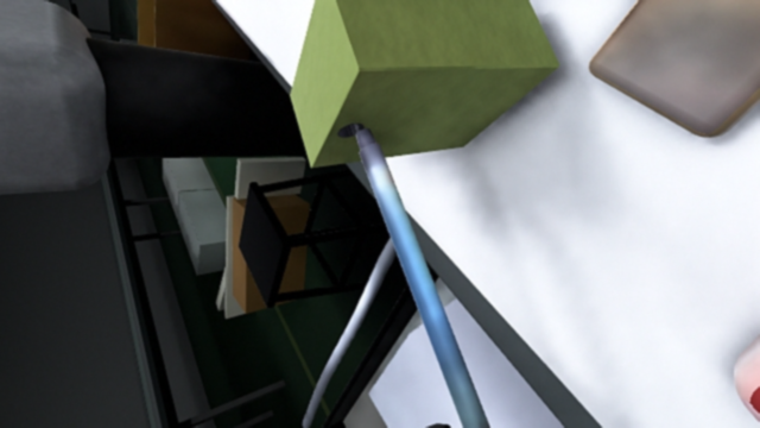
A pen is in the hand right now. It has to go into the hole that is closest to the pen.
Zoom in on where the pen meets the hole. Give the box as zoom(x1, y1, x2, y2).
zoom(280, 80, 420, 220)
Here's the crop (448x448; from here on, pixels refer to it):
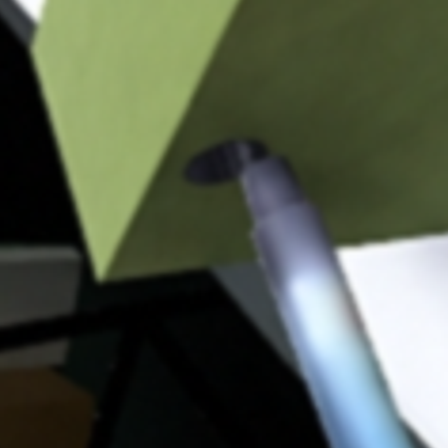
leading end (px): [264, 168]
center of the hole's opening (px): [225, 162]
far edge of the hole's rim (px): [231, 178]
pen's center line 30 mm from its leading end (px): [360, 417]
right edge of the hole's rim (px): [262, 150]
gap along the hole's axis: 3.2 mm
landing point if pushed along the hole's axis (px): [256, 143]
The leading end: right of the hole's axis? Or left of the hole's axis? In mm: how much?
right, 3.9 mm
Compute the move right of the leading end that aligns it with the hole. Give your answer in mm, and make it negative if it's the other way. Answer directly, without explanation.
-3.9
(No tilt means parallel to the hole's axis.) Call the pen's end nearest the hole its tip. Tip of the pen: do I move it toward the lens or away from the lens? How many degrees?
Away from the lens, 3°
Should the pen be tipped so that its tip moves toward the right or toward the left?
Its tip should move toward the right.
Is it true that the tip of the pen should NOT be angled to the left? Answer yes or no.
yes
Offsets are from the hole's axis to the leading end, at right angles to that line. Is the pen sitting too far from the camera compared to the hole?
No
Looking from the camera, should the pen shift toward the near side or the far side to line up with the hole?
Far side
